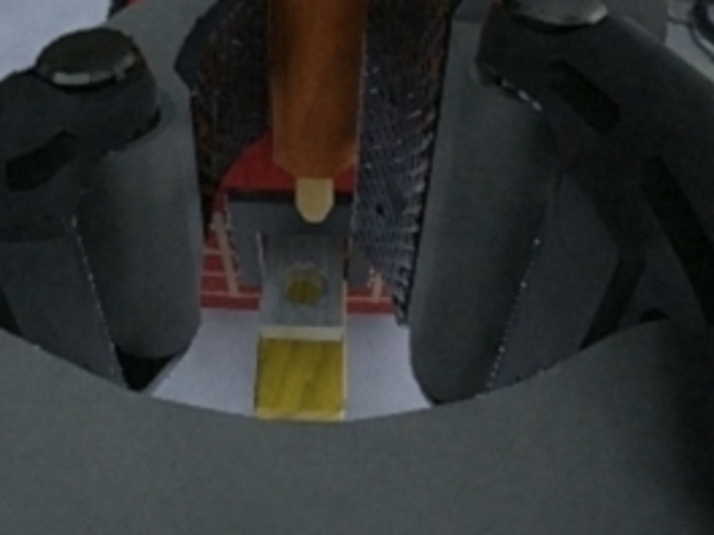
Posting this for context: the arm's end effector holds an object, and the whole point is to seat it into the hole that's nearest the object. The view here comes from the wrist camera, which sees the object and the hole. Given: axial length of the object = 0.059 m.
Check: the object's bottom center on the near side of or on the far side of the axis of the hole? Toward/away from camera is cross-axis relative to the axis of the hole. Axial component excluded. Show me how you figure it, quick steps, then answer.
Bottom at [313, 215], hole at [302, 285]
Gap along the axis ≈ 17.3 mm
Pushed straight in, it lands at [312, 258]
Its miss has a component of 26.3 px to the far side
Scale that way ≈ 4.51 px/mm
Offset = 26.3 / 4.51 = 5.8 mm
Answer: Far side

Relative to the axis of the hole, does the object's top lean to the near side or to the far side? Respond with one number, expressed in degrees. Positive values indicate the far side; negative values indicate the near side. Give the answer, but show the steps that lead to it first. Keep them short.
If it were straight, the object would be seen about 30° from end-on
It's seen about 41° from end-on
Its top leans 41 - 30 = 11° to the far side, so its bottom points to the near side
Answer: 11

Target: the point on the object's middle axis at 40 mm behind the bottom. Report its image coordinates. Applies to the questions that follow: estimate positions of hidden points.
[317, 25]

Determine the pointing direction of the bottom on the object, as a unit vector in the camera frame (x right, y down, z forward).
[-0.01, 0.78, 0.62]

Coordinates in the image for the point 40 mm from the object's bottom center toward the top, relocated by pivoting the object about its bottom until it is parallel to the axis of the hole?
[317, 62]
